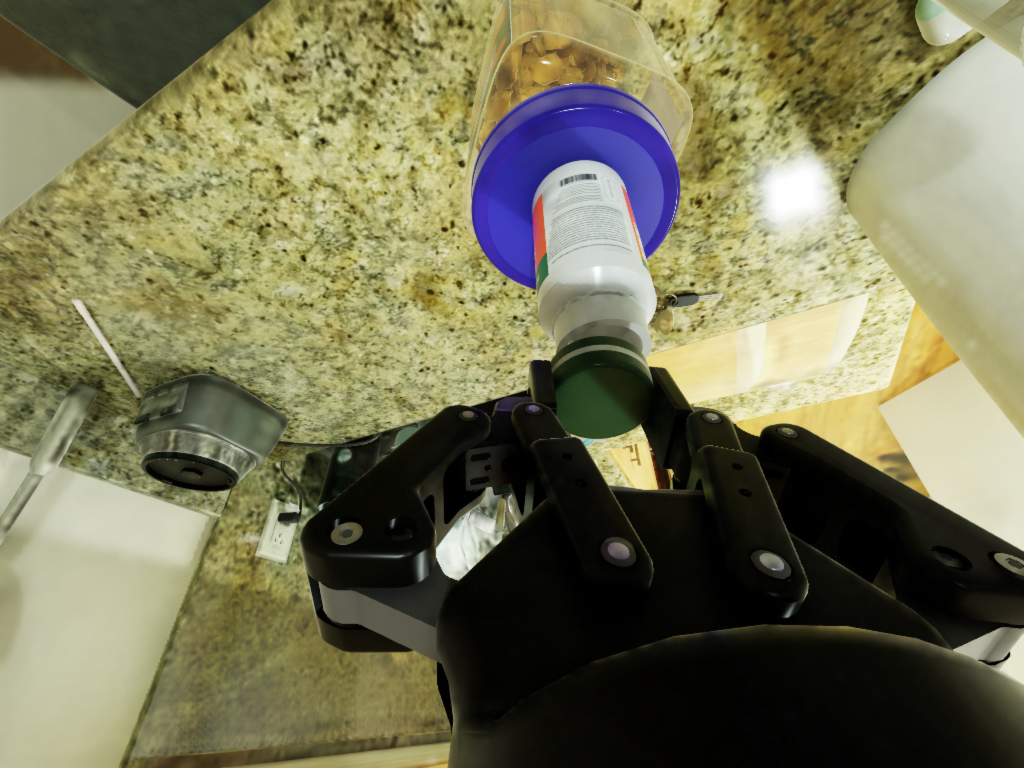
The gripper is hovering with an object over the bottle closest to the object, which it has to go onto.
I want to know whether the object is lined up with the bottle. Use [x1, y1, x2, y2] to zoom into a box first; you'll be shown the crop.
[500, 270, 700, 470]
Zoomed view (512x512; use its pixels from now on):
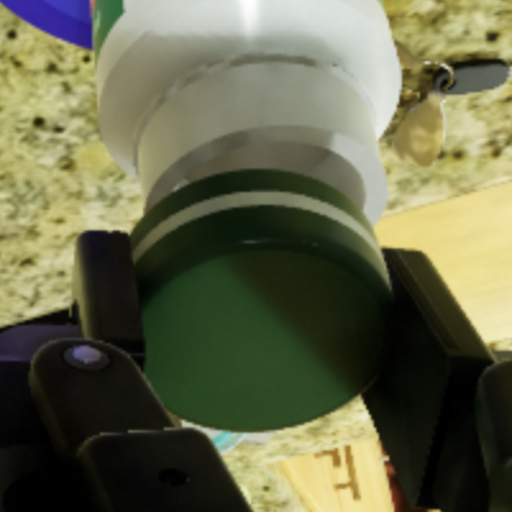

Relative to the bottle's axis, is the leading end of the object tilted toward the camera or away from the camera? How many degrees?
away, 13°

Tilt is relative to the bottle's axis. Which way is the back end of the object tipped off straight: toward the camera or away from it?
The back end is tipped toward the camera.

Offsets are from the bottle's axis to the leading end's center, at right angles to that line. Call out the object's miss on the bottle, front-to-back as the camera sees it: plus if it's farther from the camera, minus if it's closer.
-3 mm

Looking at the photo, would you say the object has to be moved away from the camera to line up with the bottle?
Yes

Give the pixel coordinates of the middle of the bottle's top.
[264, 210]

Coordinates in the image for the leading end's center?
[247, 274]

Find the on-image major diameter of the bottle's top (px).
248 px

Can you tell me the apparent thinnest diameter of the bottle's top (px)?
152 px

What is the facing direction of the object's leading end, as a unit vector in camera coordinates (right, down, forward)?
[0.05, -0.66, 0.75]

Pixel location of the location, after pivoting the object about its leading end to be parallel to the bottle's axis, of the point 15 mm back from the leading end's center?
[259, 360]

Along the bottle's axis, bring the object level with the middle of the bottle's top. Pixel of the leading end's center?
[236, 202]
